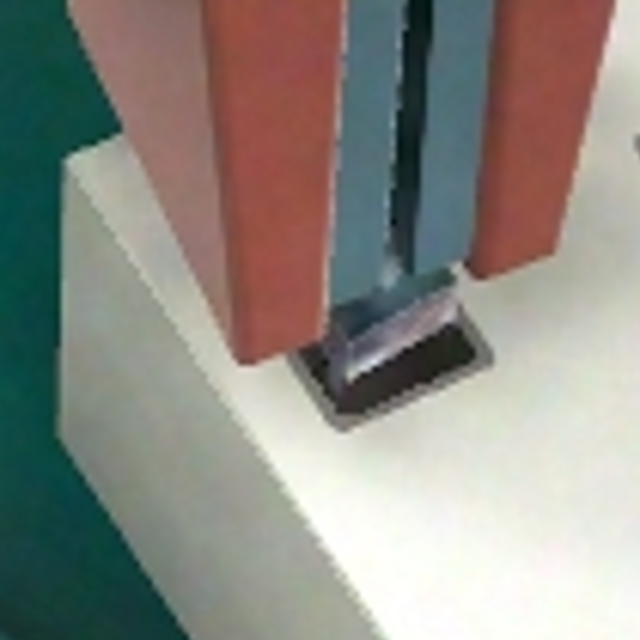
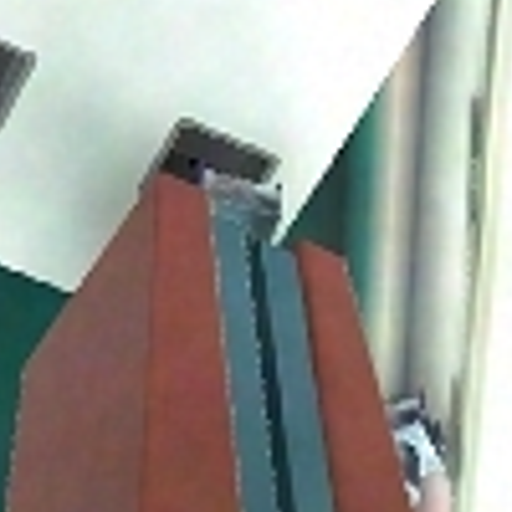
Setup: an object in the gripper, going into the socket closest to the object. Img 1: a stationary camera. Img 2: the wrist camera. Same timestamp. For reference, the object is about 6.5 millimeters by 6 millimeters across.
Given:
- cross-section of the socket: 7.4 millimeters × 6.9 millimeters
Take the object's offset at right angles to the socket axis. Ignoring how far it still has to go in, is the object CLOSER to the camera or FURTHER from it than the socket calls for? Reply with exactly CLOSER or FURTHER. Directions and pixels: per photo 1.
CLOSER
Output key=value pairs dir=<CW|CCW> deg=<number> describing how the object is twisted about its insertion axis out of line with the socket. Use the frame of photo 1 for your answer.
dir=CCW deg=5
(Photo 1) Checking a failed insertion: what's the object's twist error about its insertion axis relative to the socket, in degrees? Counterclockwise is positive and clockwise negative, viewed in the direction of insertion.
5°
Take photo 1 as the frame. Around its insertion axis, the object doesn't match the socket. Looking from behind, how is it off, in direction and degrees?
Counter-clockwise by 5°
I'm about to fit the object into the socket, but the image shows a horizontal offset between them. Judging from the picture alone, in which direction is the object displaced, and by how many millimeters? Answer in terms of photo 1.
Left, 0.6 mm.
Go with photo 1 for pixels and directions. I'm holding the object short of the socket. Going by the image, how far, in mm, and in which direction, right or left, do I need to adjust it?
0.6 mm, right
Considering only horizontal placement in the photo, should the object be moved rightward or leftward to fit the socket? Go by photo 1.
It should be moved rightward.
